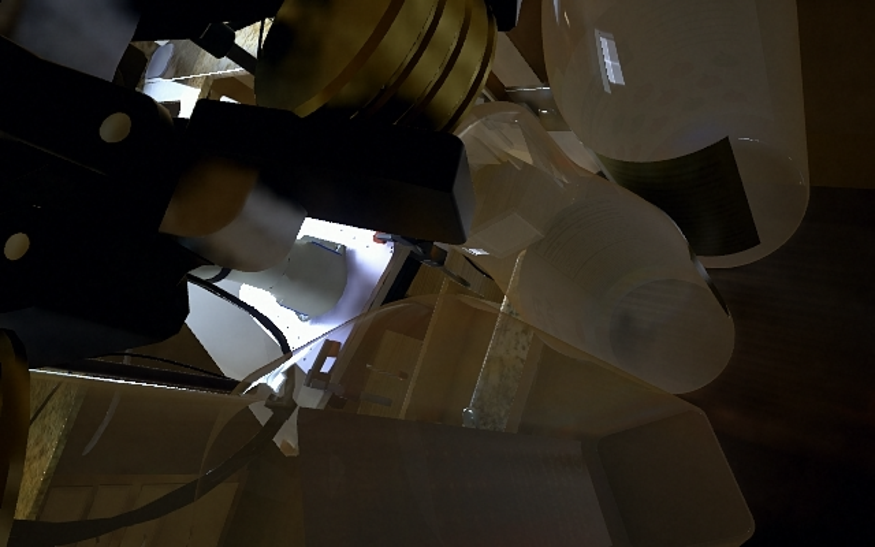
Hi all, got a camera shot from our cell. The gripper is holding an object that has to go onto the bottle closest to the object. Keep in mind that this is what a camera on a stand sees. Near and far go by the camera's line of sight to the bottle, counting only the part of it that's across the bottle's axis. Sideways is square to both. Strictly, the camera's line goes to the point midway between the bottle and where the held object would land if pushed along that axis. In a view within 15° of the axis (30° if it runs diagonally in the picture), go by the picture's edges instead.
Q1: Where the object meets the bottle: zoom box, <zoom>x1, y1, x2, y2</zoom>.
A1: <zoom>290, 0, 680, 390</zoom>
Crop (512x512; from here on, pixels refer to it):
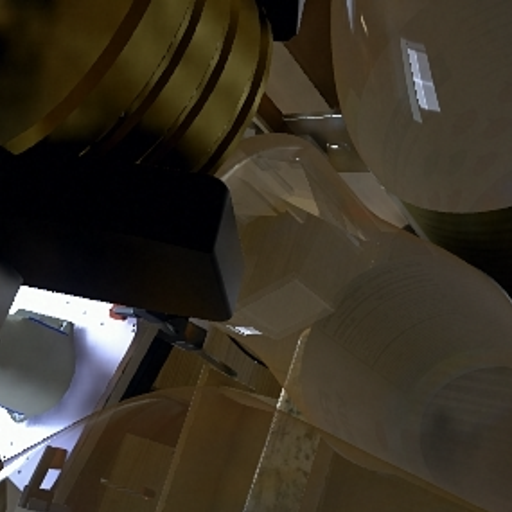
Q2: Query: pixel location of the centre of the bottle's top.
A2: x=241, y=224
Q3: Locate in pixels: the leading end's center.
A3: x=156, y=113
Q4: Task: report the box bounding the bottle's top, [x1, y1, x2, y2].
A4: [161, 133, 335, 321]
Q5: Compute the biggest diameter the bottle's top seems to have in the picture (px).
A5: 208 px
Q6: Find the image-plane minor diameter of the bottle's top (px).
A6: 150 px
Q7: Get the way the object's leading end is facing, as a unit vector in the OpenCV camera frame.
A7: [0.63, 0.34, 0.70]
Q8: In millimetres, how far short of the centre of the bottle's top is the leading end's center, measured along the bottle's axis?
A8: 28.0 mm
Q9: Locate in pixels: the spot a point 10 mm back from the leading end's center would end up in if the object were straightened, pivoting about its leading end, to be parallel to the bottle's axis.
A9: x=101, y=63
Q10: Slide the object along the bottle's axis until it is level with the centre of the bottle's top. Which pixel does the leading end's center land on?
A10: x=268, y=215
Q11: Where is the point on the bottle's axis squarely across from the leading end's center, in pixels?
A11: x=126, y=127
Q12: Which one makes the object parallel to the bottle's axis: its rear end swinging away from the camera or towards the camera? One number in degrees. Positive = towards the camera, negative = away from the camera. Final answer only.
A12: 5
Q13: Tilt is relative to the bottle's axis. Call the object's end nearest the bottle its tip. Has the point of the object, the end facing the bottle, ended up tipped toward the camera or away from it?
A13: Toward the camera
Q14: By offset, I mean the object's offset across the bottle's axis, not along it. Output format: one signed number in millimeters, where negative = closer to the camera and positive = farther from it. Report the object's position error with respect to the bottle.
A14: -3.2
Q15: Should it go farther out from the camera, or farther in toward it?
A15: Farther out from the camera, 3.2 mm.
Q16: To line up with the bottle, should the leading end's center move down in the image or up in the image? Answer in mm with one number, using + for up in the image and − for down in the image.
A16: -3.7
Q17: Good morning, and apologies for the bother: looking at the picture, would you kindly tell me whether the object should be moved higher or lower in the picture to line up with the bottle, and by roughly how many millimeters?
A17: Lower, by 3.7 mm
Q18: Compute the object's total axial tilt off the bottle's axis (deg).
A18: 5°
